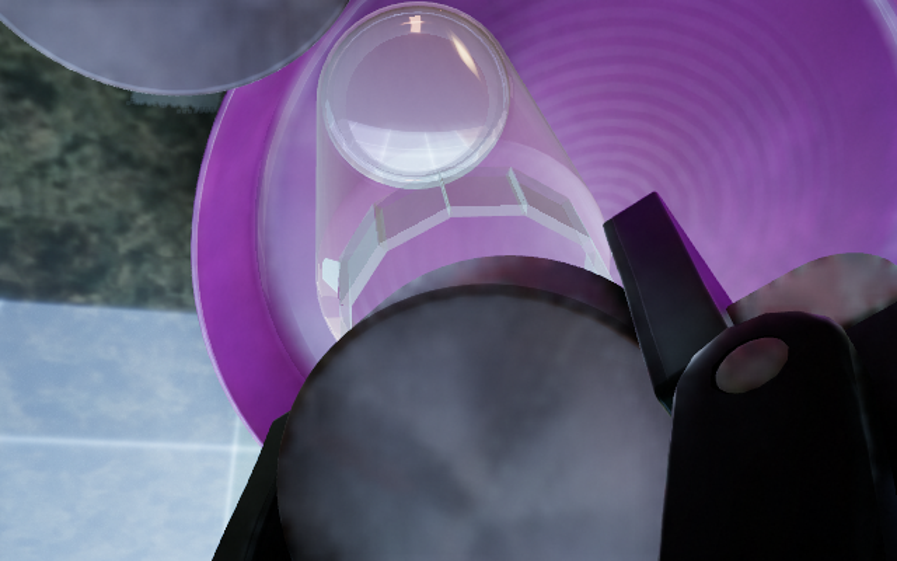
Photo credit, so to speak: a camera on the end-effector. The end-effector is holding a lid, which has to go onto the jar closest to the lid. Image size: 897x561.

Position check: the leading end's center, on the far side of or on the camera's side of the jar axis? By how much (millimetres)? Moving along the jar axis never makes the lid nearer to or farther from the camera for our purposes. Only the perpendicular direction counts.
far side, 0.2 mm

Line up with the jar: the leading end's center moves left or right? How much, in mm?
left, 0.1 mm

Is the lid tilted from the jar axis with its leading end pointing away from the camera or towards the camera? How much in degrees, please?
away, 23.1°

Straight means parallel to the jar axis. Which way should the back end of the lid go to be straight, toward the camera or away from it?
Away from the camera, by 23.1°.

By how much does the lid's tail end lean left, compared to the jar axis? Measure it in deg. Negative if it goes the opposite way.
13.0

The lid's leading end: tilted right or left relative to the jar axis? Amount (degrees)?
right, 13.0°
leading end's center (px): (514, 450)
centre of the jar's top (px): (480, 330)
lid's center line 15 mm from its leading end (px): (494, 513)
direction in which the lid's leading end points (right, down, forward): [0.20, -0.21, 0.96]
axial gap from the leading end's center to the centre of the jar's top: 22.8 mm
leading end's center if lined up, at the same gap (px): (513, 449)
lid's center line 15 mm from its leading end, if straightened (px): (544, 558)
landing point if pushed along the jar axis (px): (481, 331)
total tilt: 26.4°
